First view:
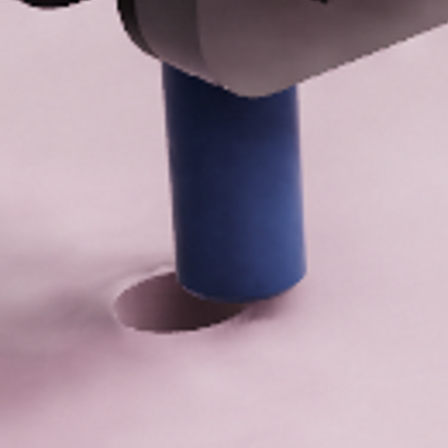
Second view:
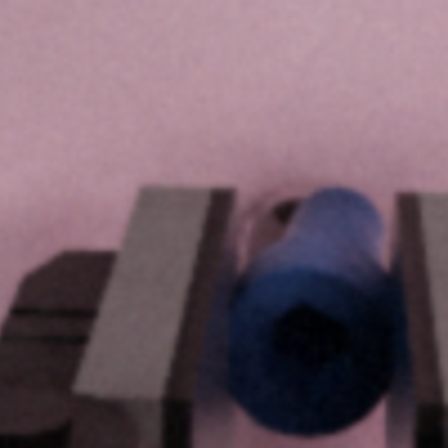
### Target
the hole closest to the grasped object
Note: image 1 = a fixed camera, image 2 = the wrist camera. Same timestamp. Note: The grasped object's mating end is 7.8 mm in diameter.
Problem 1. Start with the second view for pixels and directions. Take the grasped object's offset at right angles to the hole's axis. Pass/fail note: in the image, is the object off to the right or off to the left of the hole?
Off to the right

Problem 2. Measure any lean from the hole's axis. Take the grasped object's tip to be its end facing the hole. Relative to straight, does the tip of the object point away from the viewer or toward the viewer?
away

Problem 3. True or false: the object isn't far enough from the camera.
True

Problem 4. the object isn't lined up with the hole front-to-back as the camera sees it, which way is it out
forward, toward the camera

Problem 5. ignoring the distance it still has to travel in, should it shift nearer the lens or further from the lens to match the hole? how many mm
further from the lens, 2.8 mm
